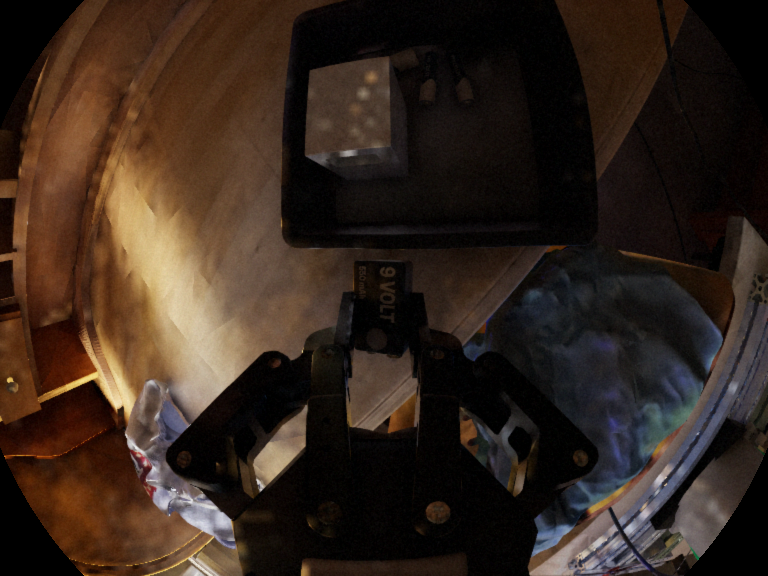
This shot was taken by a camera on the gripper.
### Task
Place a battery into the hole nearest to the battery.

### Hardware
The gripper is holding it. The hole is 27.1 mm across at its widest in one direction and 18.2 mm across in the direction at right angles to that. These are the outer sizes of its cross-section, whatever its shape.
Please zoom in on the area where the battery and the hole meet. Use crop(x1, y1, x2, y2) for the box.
crop(200, 110, 560, 470)
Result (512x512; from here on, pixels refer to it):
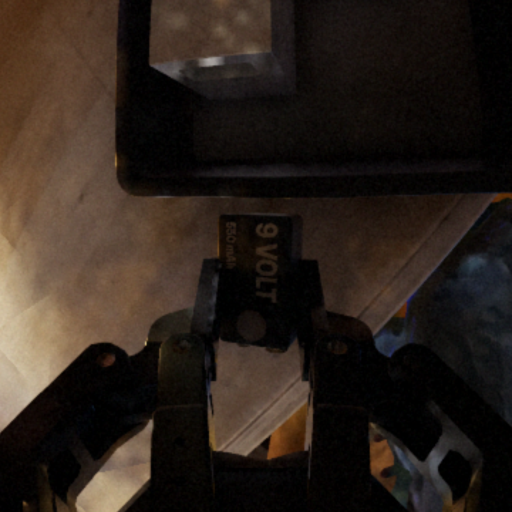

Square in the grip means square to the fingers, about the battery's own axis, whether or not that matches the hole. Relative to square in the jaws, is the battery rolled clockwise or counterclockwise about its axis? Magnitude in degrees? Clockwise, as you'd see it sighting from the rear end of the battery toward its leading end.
21.2° counterclockwise

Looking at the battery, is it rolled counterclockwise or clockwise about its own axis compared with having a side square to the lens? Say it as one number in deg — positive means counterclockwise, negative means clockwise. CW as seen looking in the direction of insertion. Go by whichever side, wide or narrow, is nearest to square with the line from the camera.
20.9

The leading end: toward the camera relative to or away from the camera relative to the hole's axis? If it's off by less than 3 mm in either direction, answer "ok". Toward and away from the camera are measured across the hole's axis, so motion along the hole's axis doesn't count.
toward

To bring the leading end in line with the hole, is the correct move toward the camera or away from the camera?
away

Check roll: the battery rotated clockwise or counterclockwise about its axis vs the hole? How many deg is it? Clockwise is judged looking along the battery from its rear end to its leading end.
9.1° counterclockwise

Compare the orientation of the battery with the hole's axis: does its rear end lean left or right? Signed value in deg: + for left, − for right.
1.2

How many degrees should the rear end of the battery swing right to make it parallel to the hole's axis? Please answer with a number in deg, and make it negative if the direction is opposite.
1.2
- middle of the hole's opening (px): (219, 72)
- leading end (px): (261, 213)
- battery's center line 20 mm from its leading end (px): (260, 271)
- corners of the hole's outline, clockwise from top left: (176, 70), (249, 62), (260, 75), (194, 81)
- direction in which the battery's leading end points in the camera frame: [0.01, -0.99, -0.15]
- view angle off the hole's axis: 74.0°
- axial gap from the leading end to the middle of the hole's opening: 52.5 mm
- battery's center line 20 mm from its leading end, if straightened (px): (261, 271)
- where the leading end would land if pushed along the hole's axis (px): (259, 63)
